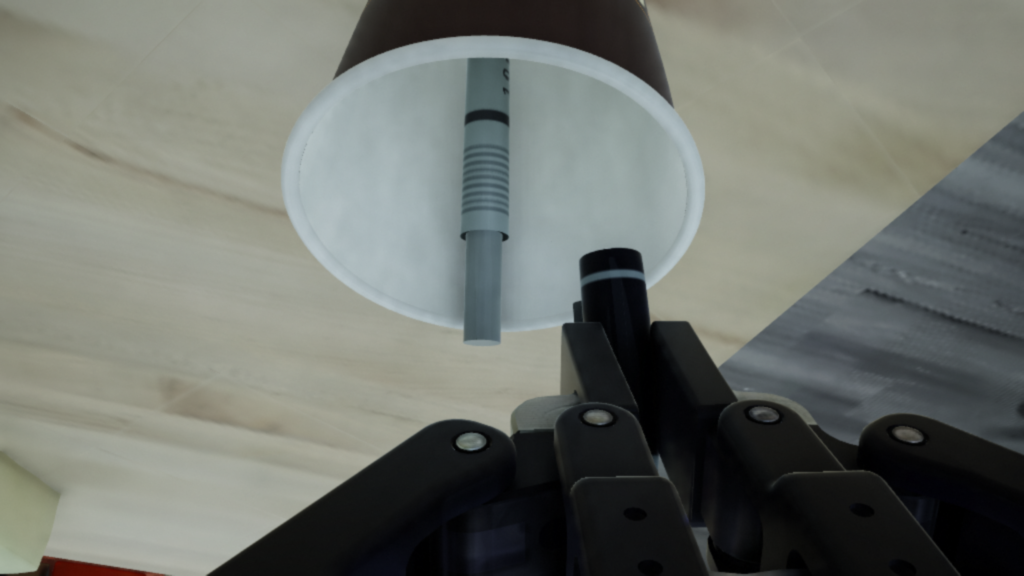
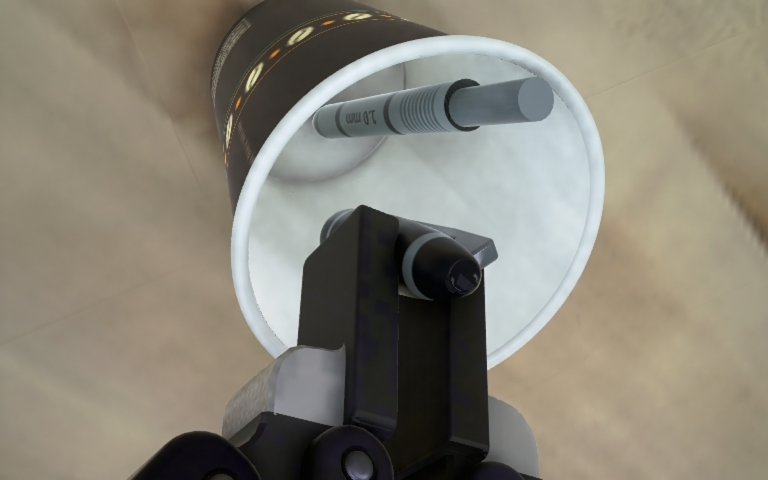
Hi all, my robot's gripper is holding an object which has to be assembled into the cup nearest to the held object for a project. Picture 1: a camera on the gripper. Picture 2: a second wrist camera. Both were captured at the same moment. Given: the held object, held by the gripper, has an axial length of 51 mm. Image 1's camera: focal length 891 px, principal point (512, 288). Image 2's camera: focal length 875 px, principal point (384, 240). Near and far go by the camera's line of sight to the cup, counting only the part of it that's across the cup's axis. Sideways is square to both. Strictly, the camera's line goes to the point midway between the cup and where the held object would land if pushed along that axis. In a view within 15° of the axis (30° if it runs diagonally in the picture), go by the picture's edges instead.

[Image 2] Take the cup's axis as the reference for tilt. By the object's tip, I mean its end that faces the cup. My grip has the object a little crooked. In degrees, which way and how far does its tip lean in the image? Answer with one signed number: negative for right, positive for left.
14°
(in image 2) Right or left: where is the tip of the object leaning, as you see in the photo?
left
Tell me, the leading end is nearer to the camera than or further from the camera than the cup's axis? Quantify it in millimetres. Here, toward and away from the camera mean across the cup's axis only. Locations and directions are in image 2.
19.3 mm nearer
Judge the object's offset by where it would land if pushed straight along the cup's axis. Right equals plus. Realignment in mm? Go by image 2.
14.3 mm
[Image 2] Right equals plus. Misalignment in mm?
-14.3 mm
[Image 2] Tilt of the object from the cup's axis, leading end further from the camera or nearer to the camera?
Further
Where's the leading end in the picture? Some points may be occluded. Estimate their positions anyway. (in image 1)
(610, 257)
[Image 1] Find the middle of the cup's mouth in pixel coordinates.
(493, 216)
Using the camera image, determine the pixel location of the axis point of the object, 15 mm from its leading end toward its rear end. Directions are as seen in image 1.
(617, 329)
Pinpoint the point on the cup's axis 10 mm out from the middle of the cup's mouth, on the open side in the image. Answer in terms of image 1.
(491, 253)
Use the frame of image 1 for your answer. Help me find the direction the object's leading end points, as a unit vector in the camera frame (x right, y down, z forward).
[-0.06, -0.96, 0.28]
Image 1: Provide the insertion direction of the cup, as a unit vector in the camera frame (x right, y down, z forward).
[0.03, -0.80, 0.60]
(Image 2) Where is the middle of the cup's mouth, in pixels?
(431, 235)
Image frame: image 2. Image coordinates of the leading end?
(349, 239)
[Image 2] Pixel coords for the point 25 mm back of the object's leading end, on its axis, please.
(397, 255)
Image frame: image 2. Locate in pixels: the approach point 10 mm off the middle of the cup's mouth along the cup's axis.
(448, 257)
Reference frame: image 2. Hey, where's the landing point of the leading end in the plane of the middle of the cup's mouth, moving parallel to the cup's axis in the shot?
(333, 214)
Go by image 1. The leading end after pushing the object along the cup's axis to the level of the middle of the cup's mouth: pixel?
(608, 214)
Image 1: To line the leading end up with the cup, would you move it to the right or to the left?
Left
